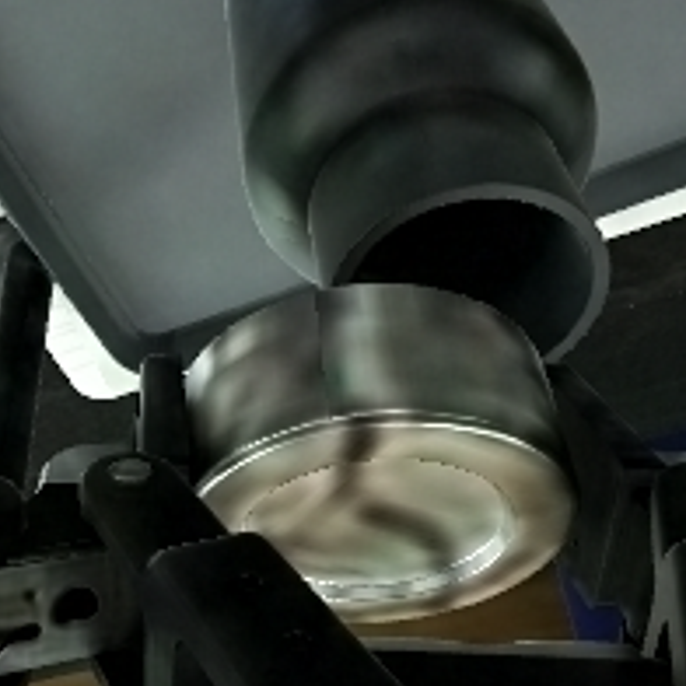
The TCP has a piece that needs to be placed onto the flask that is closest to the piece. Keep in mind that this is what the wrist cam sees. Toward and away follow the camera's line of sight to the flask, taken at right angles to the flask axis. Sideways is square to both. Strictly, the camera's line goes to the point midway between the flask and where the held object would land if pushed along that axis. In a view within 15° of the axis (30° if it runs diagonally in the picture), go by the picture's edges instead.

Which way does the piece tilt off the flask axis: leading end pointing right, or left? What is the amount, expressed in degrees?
Right, 3 degrees

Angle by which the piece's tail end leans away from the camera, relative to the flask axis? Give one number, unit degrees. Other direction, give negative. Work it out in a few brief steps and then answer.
If it were straight, the piece would be seen about 46° from end-on
It's seen about 53° from end-on
Its tail end leans 53 - 46 = 7° away from the camera, so its leading end points towards the camera
So: 7
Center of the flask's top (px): (465, 301)
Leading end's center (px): (355, 406)
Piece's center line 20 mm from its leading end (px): (372, 516)
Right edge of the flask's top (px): (612, 261)
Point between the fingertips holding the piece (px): (342, 401)
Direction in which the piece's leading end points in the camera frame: [0.03, -0.75, 0.66]
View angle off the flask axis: 42 degrees
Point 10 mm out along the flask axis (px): (479, 339)
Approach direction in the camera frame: [0.02, -0.66, 0.75]
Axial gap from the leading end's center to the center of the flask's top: 24.3 mm
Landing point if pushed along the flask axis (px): (335, 307)
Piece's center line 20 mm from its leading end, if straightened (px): (376, 506)
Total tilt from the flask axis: 7 degrees
